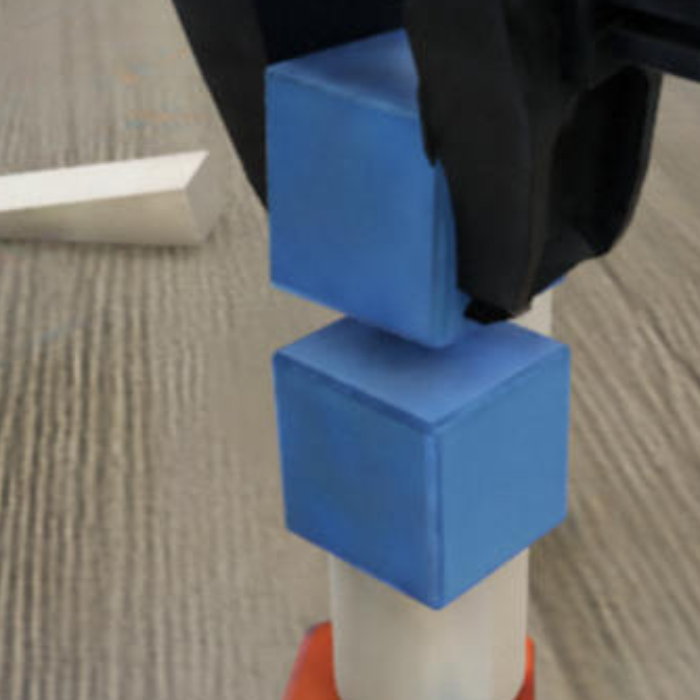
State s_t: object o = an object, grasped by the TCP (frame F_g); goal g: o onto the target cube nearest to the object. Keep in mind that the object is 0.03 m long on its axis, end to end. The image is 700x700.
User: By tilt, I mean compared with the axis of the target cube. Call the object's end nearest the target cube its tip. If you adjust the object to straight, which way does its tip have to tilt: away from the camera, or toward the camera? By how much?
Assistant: Away from the camera, 2 degrees
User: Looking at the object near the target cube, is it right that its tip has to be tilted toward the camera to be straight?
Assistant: No
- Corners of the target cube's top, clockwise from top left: (264, 351), (413, 278), (576, 344), (432, 430)
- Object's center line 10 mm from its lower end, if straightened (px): (418, 217)
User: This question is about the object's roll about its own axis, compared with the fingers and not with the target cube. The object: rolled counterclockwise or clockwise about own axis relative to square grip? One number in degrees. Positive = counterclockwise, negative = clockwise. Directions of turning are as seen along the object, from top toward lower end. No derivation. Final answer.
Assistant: 6
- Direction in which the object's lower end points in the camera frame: [-0.08, 0.89, 0.45]
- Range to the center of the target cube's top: 20.7 cm
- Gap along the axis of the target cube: 5.4 mm
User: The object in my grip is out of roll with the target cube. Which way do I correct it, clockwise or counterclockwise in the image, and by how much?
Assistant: Clockwise, by 5°.
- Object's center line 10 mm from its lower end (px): (422, 216)
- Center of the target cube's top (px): (422, 348)
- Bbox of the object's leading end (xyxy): [265, 226, 569, 353]
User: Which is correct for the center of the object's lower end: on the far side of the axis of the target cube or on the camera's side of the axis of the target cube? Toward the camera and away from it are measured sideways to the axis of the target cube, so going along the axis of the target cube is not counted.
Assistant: Far side
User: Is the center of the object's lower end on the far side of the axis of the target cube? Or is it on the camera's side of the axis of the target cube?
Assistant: Far side
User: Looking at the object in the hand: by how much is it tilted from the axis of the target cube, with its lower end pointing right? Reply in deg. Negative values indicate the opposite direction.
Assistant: -3
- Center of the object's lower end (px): (420, 284)
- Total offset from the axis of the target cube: 7.9 mm
